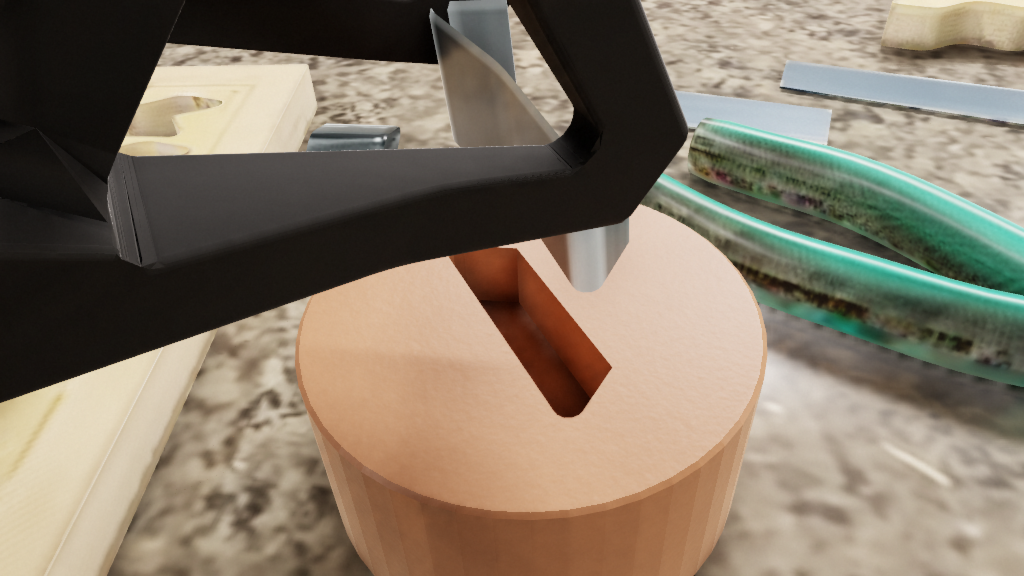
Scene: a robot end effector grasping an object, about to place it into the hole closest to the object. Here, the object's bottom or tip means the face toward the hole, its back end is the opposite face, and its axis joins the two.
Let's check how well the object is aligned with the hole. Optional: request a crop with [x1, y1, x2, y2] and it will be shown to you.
[260, 20, 780, 540]
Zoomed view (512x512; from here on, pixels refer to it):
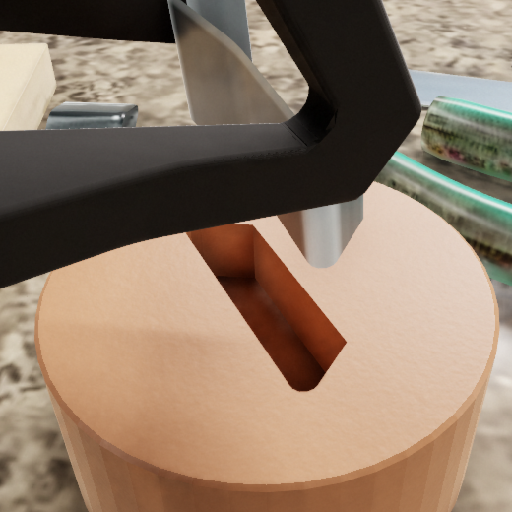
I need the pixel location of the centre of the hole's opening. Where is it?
(264, 289)
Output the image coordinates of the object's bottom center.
(274, 170)
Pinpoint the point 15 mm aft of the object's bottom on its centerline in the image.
(266, 89)
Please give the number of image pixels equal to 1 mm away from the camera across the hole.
3.8
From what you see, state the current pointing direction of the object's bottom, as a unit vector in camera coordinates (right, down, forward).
[0.11, 0.70, 0.70]
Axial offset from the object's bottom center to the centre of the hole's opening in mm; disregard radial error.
25 mm
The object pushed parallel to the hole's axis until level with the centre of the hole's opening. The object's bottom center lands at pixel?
(276, 284)
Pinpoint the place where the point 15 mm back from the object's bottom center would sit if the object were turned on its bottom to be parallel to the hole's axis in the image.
(273, 85)
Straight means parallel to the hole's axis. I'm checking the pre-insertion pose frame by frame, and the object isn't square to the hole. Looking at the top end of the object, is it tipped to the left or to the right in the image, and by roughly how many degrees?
To the left, about 4°
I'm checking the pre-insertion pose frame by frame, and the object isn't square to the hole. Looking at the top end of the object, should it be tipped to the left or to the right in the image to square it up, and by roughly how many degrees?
To the right, about 4°
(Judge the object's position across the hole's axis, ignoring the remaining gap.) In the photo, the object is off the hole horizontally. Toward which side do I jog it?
The left side
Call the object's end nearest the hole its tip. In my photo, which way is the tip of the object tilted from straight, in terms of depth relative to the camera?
Away from the camera
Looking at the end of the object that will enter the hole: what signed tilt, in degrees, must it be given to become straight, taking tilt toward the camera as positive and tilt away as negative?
4°
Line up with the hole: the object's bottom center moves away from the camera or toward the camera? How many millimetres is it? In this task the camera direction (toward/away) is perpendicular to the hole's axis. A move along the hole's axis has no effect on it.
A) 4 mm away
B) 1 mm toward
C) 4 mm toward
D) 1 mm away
B
